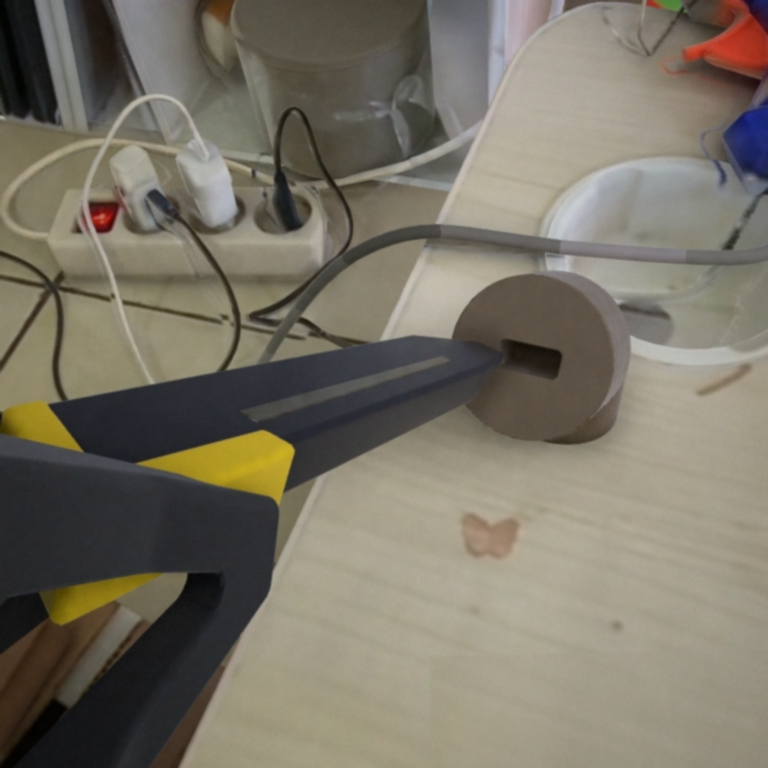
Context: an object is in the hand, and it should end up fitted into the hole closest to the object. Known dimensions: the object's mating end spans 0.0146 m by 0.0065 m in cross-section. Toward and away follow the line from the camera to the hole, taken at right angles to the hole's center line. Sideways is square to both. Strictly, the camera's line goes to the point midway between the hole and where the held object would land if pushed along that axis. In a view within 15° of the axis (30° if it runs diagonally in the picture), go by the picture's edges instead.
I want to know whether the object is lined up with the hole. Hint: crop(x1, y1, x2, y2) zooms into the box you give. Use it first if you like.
crop(350, 210, 620, 480)
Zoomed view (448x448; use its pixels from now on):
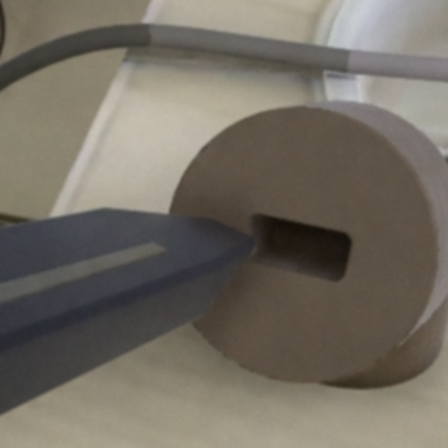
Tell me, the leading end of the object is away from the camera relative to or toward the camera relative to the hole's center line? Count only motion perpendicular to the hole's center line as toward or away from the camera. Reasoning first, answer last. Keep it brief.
Leading end at (230,236), hole at (296,247)
Gap along the axis ≈ 2.1 mm
Pushed straight in, it lands at (234,234)
Its miss has a component of 51.2 px away from the camera
Scale that way ≈ 6.69 px/mm
Offset = 51.2 / 6.69 = 7.7 mm
So: Away
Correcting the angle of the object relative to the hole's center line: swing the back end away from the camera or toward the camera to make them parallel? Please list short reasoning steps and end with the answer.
Leading end at (230,236)
50 mm back along its center line: (58,292)
If it were straight, that would be at (96,289)
The difference has a component of 36.6 px away from the camera
At about 7.93 px/mm, that's 36.6 / 7.93 = 4.6 mm
Its back end leans asin(4.6 / 50) = 5° that way, so its leading end points toward the camera
So: Toward
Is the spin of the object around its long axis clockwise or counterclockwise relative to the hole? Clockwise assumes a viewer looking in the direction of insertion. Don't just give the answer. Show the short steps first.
Across its leading end, its midline runs from (226,247) to (234,225)
Matched to the hole, that would run from (228,248) to (232,224)
So it's rolled about 10° clockwise
So: Clockwise
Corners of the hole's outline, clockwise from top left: (249,211), (353,234), (343,283), (240,260)
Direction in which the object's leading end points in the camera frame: [0.49, -0.16, 0.86]
